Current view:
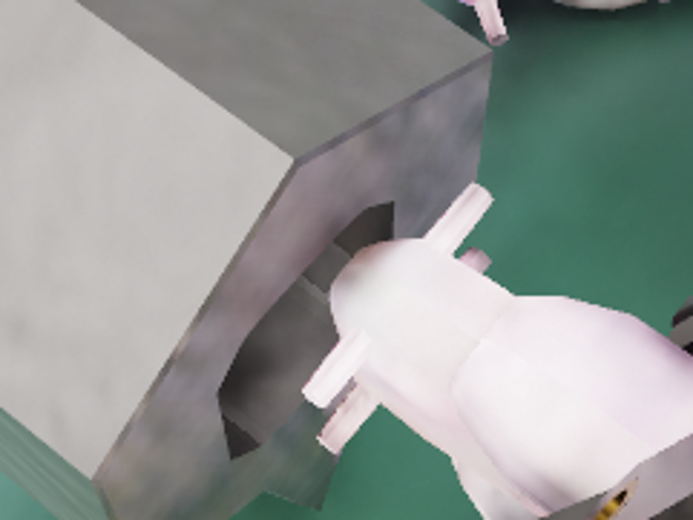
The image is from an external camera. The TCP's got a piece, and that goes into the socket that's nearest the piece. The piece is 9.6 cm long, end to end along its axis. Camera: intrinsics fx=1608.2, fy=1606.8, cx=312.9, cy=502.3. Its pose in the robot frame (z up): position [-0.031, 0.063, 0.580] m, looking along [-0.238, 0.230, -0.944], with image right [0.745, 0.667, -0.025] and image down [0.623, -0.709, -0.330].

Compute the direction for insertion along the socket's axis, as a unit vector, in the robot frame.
[-1.00, -0.03, 0.00]
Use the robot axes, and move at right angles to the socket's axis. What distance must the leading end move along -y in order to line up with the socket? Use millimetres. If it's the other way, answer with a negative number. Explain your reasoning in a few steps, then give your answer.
Move toward the bottom of the picture ≈ 7.4 mm, along [0.03, -0.94, -0.34]
Move to the far side ≈ 4.8 mm, along [-0.01, 0.34, -0.94]
y: 7.4 × -0.94 + 4.8 × 0.34 = -5.3 mm
Answer: 5.3
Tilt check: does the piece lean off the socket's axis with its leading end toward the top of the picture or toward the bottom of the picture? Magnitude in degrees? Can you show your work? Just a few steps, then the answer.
Leading end at x=351, y=287
30 mm back along its center line: x=559, y=434
If it were straight, that would be at x=556, y=439
The difference has a component of 5.9 px toward the top of the picture
At about 8.94 px/mm, that's 5.9 / 8.94 = 0.7 mm
Its rear end leans asin(0.7 / 30) = 1° that way, so its leading end points toward the bottom of the picture
Answer: Down, 1°
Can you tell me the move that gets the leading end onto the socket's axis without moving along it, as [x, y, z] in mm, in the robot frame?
[0.2, -5.3, -7.1]
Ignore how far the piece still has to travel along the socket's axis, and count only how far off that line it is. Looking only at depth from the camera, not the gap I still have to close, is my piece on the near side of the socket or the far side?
It's on the near side.
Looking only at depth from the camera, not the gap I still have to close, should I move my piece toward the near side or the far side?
Toward the far side.
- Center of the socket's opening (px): x=309, y=335
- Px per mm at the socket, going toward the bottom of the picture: 8.3
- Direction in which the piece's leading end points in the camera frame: [-0.78, -0.58, 0.23]
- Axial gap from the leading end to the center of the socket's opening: 2.1 mm
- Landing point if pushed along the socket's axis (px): x=337, y=277
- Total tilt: 1°
